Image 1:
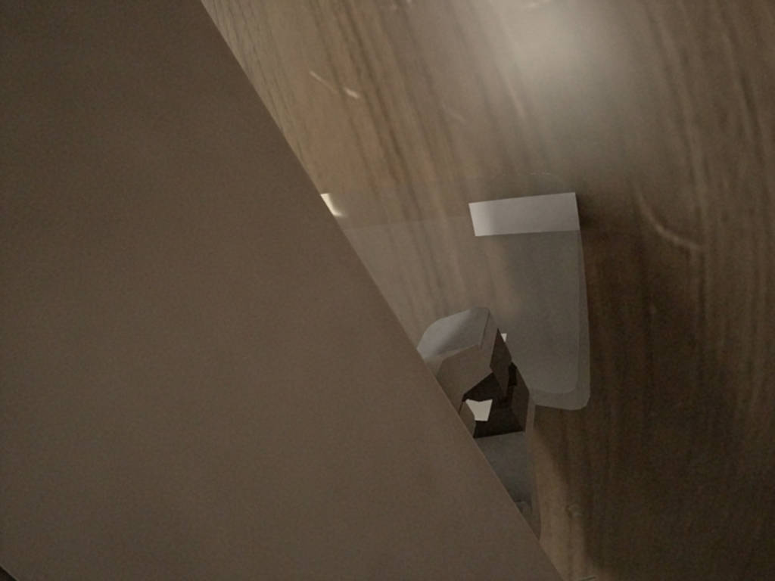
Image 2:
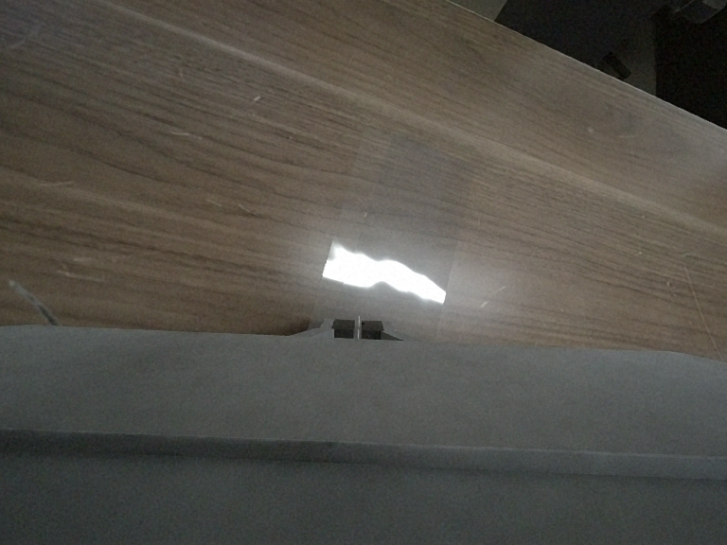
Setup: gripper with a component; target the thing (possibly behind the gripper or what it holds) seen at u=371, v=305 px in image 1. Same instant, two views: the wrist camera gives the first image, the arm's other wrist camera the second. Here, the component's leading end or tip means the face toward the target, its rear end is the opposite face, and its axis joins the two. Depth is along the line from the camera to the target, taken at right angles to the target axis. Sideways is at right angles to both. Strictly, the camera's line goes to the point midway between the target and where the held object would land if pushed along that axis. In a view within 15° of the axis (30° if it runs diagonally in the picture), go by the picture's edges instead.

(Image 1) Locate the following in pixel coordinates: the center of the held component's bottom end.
[355, 276]
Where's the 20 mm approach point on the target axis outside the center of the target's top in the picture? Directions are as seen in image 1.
[331, 330]
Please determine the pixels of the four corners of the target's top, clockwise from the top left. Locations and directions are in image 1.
[240, 238], [576, 191], [591, 413], [282, 354]
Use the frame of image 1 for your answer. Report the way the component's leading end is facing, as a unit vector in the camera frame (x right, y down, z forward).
[0.63, -0.38, 0.68]
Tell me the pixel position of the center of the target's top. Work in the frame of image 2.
[386, 248]
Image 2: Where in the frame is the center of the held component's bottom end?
[406, 252]
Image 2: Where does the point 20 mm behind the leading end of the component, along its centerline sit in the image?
[421, 243]
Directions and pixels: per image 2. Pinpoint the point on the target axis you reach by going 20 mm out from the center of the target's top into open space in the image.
[397, 239]
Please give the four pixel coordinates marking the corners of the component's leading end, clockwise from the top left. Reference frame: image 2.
[394, 129], [474, 166], [420, 398], [314, 369]
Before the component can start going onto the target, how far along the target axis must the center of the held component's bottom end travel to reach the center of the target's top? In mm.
2.6 mm
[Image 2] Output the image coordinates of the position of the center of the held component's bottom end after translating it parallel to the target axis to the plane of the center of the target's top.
[404, 253]
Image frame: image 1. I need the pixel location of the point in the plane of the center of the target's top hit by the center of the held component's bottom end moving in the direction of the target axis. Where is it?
[360, 273]
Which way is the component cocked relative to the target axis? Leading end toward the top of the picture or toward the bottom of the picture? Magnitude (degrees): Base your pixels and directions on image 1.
1 degree down
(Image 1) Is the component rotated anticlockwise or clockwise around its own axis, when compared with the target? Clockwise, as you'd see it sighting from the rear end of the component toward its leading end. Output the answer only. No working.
Clockwise
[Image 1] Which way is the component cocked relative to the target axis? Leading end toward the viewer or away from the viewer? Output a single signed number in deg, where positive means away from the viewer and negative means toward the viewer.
-1
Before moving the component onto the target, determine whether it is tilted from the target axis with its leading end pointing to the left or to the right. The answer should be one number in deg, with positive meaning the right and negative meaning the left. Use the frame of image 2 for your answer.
-1
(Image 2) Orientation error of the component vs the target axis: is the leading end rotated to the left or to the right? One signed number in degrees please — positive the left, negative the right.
+1
